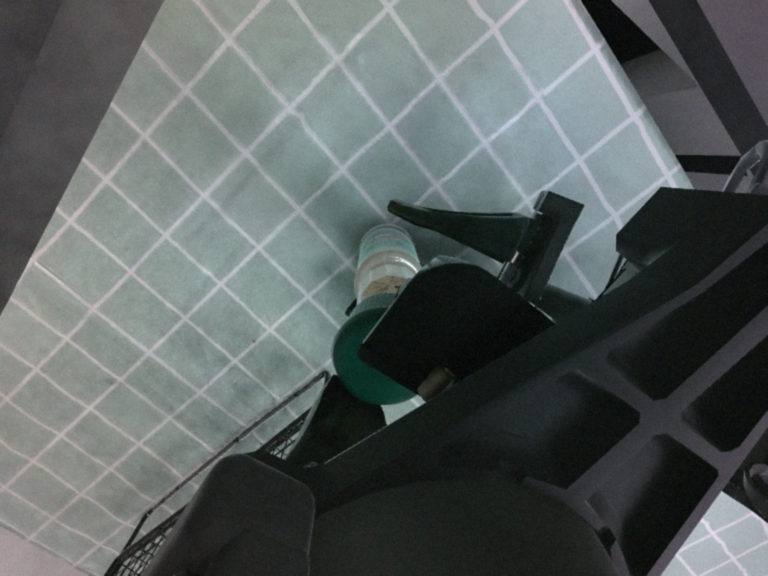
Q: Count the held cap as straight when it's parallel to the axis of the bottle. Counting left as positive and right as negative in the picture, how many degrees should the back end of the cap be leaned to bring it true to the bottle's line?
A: -4°

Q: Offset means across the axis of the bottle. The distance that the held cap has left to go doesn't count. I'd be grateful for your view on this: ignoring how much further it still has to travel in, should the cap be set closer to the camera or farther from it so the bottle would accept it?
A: closer

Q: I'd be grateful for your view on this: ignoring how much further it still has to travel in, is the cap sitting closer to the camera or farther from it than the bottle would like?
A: farther

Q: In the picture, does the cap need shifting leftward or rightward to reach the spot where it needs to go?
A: It needs shifting rightward.

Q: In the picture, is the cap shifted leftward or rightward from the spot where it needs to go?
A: It's shifted leftward.

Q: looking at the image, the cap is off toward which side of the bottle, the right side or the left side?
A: the left side
